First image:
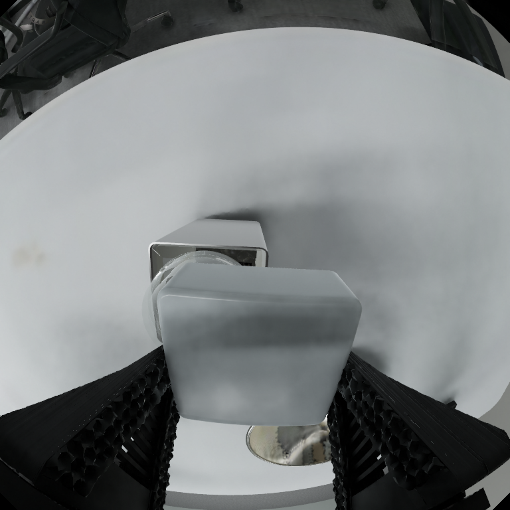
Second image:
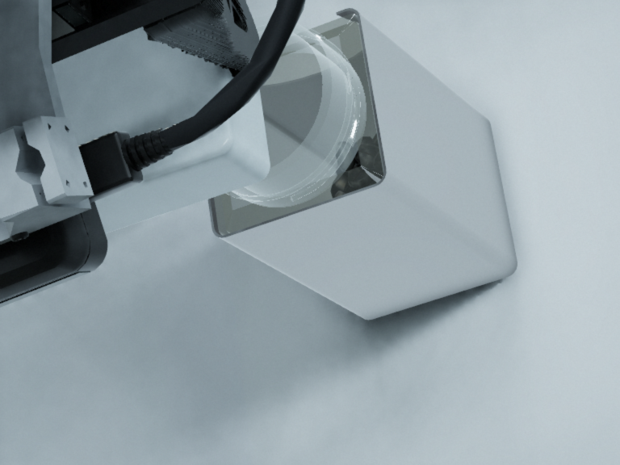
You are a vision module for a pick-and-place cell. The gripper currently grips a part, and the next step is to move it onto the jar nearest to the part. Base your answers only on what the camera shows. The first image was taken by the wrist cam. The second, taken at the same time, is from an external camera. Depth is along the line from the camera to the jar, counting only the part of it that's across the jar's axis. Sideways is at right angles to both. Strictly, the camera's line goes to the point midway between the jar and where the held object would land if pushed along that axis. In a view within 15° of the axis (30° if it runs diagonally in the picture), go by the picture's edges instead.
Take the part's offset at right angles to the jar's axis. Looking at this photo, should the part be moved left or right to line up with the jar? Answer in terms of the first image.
It should be moved left.
